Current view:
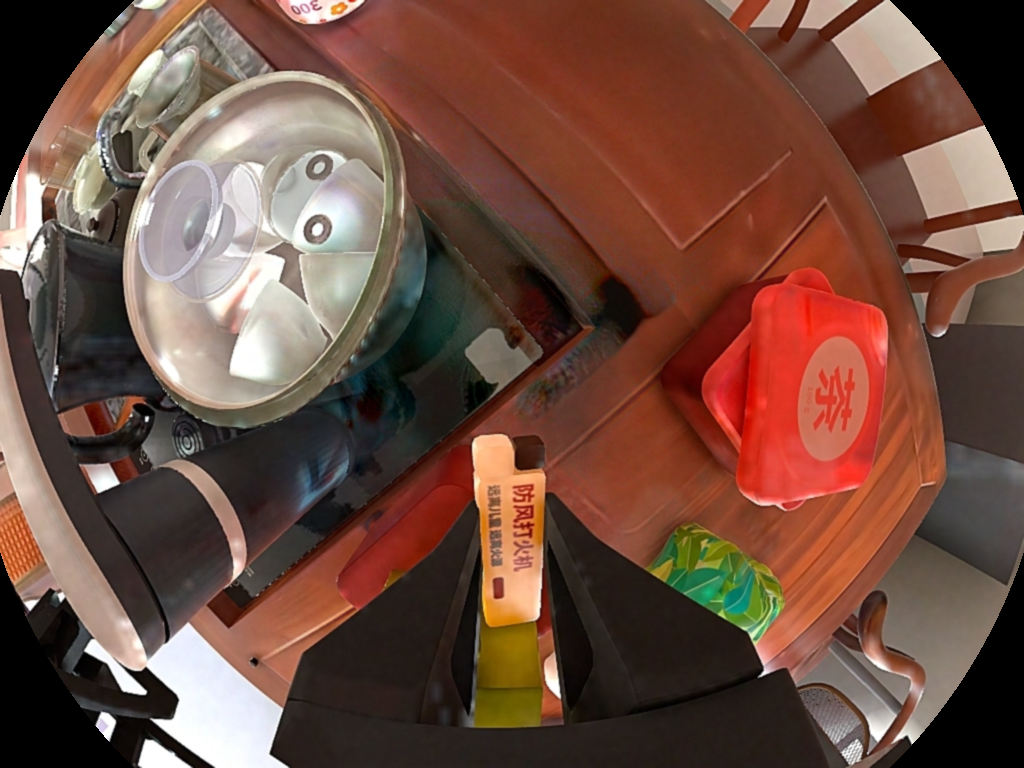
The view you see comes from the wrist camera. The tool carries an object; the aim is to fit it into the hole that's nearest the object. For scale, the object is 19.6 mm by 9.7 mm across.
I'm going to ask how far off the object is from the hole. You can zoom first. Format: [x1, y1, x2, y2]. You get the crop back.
[380, 400, 650, 670]
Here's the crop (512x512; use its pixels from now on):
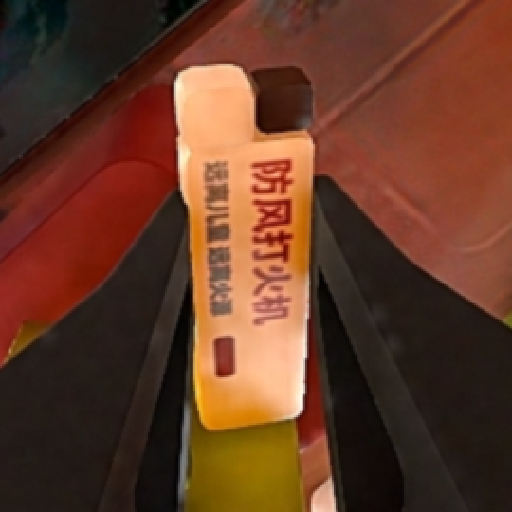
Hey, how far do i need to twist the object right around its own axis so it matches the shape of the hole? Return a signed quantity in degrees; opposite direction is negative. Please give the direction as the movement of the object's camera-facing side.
-11
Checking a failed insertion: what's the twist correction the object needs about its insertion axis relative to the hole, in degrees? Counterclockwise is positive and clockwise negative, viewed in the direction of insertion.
-11°
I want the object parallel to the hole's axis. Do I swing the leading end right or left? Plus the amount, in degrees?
Left, 1 deg
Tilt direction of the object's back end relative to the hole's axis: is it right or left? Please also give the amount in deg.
Left, 1 deg
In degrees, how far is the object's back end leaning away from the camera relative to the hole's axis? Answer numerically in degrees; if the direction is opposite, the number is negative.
-7
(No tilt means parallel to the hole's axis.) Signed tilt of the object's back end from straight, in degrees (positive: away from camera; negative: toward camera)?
-7°
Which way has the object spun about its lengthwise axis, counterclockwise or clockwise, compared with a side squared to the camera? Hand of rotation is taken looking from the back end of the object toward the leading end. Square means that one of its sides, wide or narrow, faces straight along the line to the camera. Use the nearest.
Counterclockwise
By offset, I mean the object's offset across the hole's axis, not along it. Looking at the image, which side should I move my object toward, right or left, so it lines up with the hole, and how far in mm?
Left, 23.0 mm
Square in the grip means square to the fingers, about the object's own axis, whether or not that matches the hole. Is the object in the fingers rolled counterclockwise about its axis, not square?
Yes
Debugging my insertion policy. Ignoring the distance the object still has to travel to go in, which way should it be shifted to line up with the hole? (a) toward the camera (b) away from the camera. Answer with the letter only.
a
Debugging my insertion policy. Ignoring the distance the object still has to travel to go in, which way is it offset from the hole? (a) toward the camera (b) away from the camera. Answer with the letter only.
b
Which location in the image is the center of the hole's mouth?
[129, 464]
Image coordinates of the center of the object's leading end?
[249, 410]
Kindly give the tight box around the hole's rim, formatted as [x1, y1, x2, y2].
[61, 437, 193, 491]
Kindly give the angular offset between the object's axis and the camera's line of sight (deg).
40 deg
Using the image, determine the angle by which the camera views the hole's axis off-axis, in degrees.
44 deg
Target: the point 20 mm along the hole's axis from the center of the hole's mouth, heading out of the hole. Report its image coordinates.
[118, 385]
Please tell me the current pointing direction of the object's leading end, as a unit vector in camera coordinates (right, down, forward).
[0.01, 0.97, 0.24]
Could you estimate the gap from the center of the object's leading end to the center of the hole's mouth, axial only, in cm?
0.11 cm
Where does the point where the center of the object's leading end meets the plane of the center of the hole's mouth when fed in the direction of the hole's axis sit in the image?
[249, 414]
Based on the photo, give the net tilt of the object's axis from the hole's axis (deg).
7 deg
